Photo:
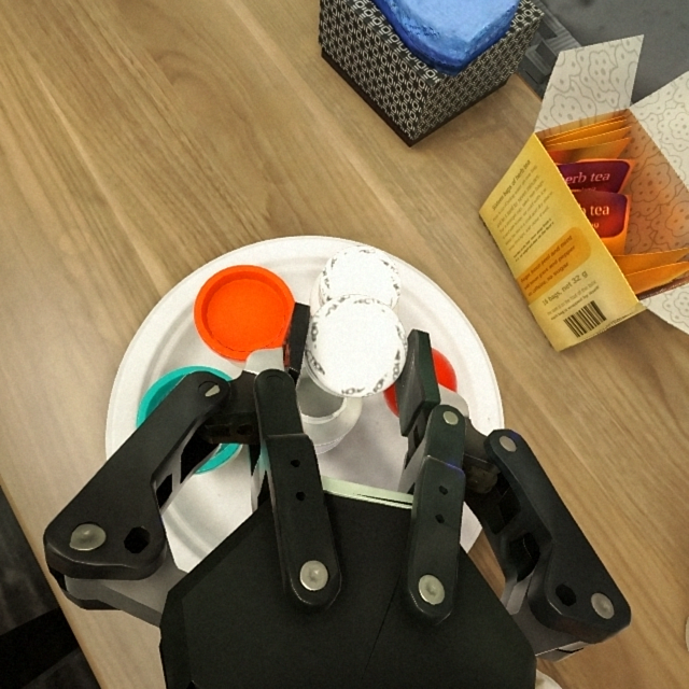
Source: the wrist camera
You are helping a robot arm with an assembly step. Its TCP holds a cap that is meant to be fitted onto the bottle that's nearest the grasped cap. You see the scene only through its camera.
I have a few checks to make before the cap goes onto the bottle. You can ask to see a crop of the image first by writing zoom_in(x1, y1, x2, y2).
zoom_in(240, 270, 420, 450)
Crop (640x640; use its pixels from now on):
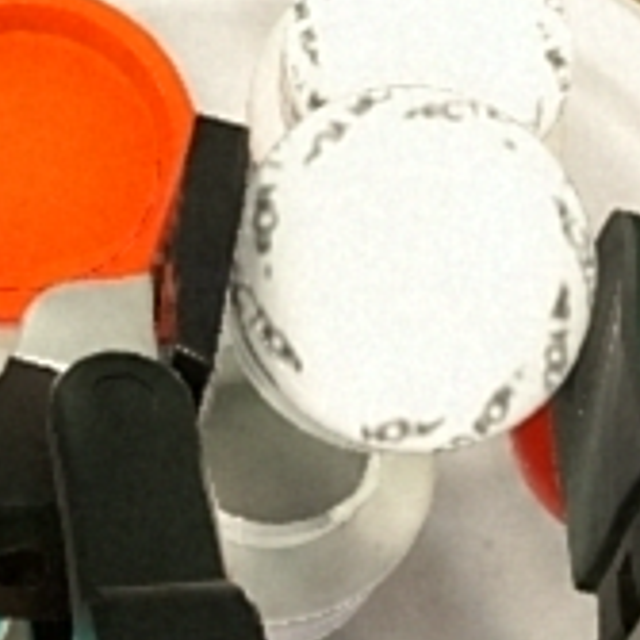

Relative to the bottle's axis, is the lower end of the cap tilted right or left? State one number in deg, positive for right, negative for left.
-7

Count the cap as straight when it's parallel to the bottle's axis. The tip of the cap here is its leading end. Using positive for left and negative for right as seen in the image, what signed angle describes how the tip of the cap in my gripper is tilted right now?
7°

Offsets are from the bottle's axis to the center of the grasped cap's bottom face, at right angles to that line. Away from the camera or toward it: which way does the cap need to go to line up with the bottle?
toward

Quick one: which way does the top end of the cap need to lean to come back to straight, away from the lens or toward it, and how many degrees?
Away from the lens, 8°
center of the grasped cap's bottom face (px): (386, 286)
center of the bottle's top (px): (277, 410)
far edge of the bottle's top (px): (319, 295)
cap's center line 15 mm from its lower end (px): (413, 269)
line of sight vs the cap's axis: 13°
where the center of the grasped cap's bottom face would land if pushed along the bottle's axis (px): (367, 331)
